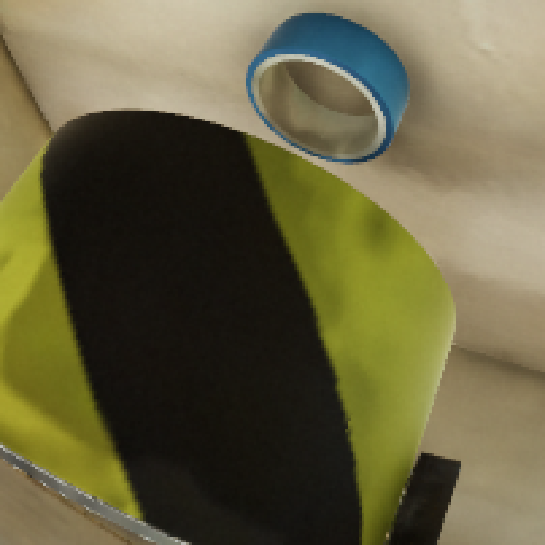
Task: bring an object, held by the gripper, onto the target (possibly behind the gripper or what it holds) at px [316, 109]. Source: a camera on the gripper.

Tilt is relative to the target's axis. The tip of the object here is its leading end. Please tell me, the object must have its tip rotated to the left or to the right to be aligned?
To the right.

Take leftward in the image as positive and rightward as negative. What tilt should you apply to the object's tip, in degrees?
-3°

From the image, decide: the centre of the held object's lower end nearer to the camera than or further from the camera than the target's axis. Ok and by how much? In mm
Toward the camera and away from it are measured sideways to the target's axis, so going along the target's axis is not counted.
further, 8.0 mm

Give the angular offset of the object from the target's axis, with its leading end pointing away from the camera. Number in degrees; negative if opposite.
4

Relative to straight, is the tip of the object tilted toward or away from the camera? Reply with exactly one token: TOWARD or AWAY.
AWAY
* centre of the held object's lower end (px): (235, 269)
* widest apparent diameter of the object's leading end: 448 px
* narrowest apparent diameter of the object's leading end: 205 px
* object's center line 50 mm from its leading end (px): (112, 501)
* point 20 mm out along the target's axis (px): (275, 180)
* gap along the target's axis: 37.2 mm
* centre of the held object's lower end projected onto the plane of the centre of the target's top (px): (314, 133)
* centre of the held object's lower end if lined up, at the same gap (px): (233, 250)
